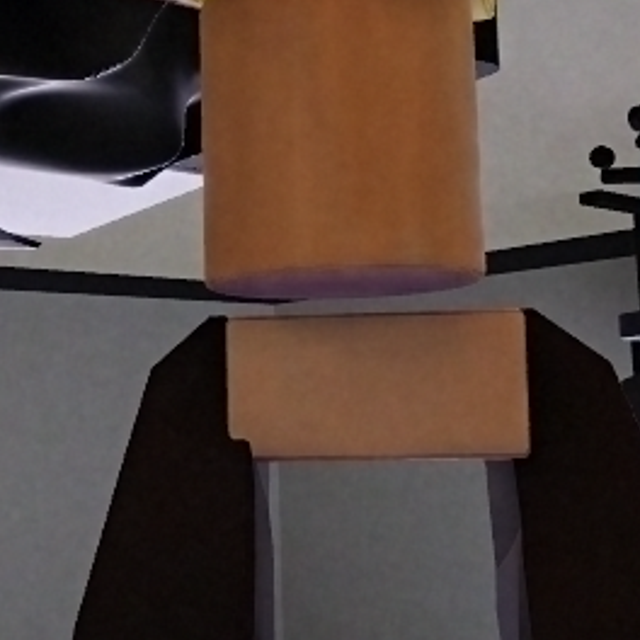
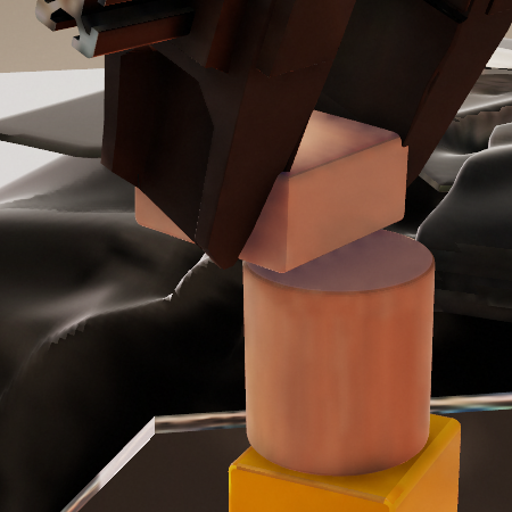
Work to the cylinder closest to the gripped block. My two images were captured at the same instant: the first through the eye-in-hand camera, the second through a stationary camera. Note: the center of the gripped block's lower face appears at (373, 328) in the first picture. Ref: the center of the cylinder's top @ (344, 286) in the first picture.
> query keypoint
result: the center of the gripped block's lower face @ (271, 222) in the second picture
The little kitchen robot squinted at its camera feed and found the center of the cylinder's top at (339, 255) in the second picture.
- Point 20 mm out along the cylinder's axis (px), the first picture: (351, 481)
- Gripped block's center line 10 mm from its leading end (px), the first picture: (376, 417)
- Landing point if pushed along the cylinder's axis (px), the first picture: (372, 295)
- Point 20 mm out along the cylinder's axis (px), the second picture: (339, 127)
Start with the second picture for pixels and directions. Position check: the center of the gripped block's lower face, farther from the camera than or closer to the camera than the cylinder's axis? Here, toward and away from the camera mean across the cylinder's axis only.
Farther
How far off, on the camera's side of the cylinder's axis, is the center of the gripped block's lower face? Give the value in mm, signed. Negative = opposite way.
-4.5
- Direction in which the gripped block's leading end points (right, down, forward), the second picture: [-0.05, 0.91, 0.40]
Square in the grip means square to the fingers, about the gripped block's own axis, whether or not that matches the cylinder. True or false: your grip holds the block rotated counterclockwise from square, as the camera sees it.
True
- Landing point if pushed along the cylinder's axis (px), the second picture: (271, 245)
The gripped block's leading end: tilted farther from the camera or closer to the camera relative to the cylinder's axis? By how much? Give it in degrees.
Farther, 1 degree
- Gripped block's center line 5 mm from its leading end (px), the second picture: (272, 191)
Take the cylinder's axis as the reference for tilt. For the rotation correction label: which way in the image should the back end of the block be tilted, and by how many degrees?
Left, 2°
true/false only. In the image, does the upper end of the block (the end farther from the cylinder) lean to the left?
false
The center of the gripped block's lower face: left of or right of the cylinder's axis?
Left
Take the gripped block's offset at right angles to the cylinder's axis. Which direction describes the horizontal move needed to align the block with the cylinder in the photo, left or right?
Right
